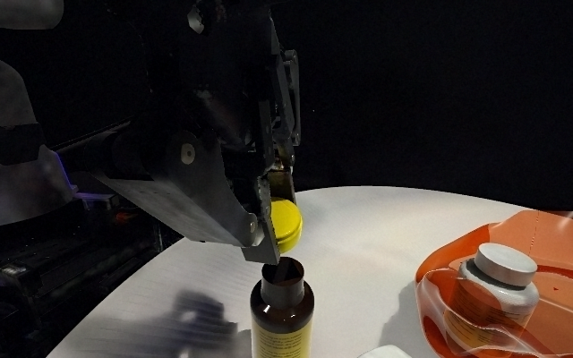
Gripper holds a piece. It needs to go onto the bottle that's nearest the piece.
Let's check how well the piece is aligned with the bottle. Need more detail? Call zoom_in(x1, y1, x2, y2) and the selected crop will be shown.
zoom_in(210, 170, 340, 300)
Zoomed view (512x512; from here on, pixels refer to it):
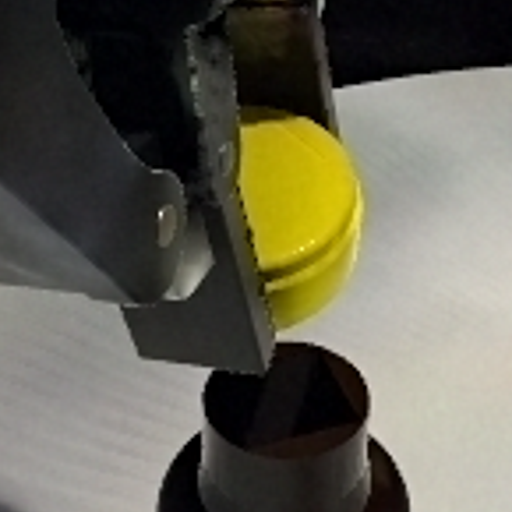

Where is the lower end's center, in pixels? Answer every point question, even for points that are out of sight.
[242, 240]

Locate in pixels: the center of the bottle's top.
[286, 395]

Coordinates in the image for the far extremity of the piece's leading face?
[244, 161]

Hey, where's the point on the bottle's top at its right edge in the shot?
[370, 395]

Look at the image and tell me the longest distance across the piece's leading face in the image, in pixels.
232 px

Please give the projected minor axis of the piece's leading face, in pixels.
175 px

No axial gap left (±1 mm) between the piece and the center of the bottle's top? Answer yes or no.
No

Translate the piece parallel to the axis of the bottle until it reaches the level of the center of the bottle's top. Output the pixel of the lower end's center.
[241, 400]

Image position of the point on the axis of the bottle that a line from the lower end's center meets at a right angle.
[290, 236]

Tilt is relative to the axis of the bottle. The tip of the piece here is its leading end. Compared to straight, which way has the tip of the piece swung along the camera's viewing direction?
Away from the camera

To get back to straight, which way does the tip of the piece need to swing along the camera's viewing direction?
Toward the camera

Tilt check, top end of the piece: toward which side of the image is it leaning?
Left

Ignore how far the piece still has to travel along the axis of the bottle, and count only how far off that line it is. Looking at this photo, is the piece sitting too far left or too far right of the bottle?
It's sitting too far left.
